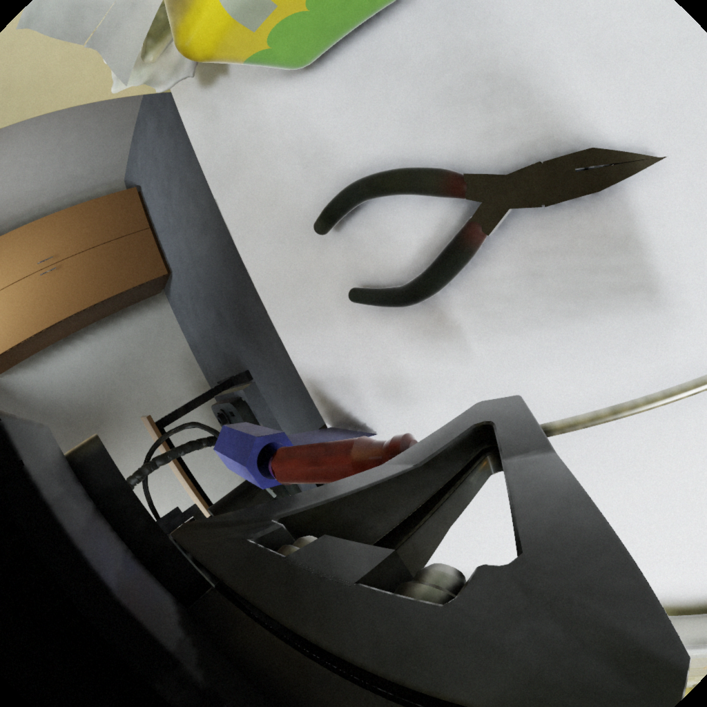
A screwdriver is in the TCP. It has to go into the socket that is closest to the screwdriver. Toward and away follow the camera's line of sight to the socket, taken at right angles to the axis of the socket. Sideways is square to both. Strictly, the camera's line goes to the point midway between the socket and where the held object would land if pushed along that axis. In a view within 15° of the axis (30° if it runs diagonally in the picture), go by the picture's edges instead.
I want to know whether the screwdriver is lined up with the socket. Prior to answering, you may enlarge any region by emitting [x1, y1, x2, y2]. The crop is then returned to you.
[170, 330, 380, 540]
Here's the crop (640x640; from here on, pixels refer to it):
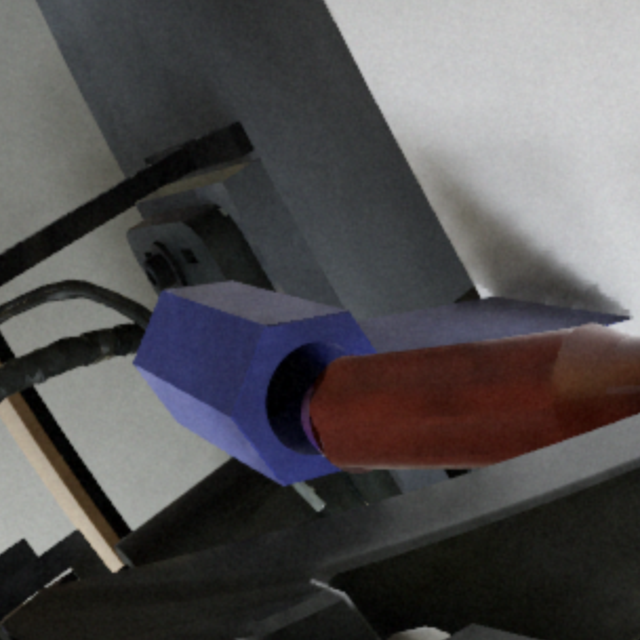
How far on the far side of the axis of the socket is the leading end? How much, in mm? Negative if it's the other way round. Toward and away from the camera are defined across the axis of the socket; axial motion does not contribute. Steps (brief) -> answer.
Leading end at (327, 415), socket at (318, 399)
Gap along the axis ≈ 10.6 mm
Pushed straight in, it lands at (288, 398)
Its miss has a component of 27.8 px towards the camera
Scale that way ≈ 6.2 px/mm
Offset = 27.8 / 6.2 = 4.5 mm
Answer: -4.5
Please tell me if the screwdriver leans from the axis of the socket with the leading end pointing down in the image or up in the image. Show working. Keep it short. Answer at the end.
Leading end at (327, 415)
30 mm back along its center line: (501, 404)
If it were straight, that would be at (472, 472)
The difference has a component of 74.6 px up in the image
At about 9.22 px/mm, that's 74.6 / 9.22 = 8.1 mm
Its tail end leans asin(8.1 / 30) = 16° that way, so its leading end points down in the image
Answer: down
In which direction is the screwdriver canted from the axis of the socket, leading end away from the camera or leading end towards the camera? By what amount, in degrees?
towards, 3°
